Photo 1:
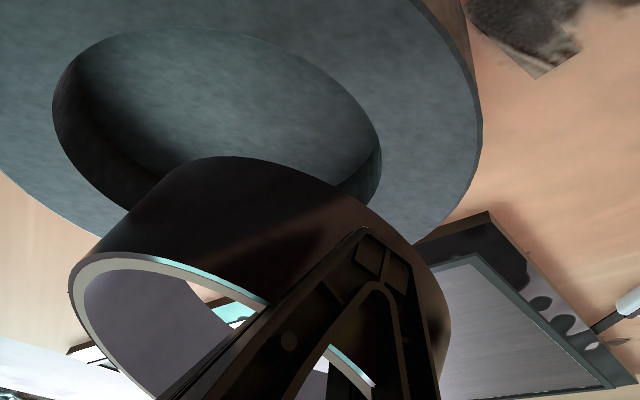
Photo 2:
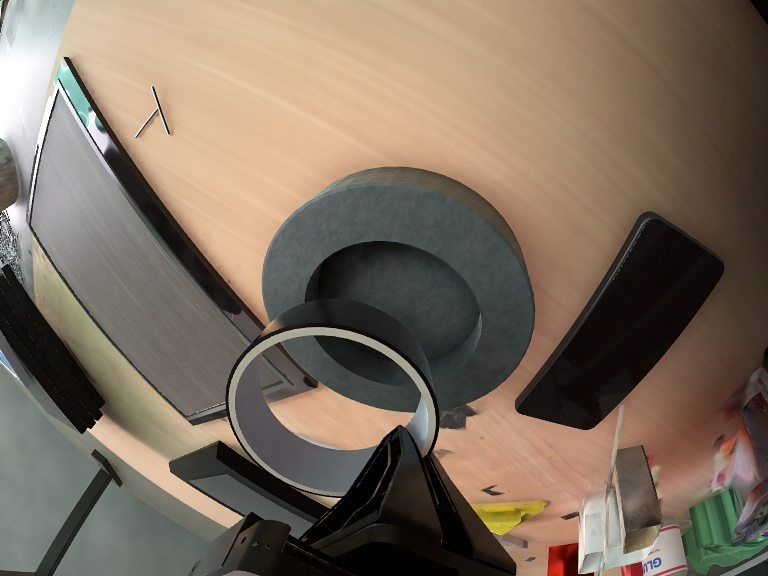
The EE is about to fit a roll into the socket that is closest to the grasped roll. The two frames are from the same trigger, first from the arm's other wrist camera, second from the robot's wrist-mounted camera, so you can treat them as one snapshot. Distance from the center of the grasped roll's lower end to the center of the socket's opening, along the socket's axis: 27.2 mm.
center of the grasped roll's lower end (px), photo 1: (288, 289)
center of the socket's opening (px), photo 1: (222, 164)
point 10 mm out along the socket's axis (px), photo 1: (214, 193)
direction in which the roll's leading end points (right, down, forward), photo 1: [0.40, -0.63, 0.67]
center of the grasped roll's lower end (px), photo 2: (338, 387)
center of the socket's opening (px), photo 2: (389, 324)
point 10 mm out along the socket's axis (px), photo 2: (384, 338)
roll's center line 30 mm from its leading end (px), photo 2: (328, 426)
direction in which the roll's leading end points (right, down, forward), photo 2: [0.02, -0.24, 0.97]
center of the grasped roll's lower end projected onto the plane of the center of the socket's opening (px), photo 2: (354, 348)
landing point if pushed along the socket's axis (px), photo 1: (298, 204)
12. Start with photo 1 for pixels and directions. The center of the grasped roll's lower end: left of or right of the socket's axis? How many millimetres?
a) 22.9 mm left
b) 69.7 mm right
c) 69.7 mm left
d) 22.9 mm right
d
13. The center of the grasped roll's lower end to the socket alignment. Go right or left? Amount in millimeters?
left, 22.9 mm
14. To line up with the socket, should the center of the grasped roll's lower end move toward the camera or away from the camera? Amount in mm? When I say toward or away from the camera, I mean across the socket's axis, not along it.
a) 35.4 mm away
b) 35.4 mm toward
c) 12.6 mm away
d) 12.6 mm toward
d
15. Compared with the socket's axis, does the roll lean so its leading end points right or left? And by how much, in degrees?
right, 21.0°
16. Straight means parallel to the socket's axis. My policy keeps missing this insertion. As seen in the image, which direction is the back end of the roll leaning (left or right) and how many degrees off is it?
Left, 21.0 degrees
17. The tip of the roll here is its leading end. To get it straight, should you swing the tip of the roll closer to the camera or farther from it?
closer
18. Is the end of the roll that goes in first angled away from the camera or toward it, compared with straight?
away
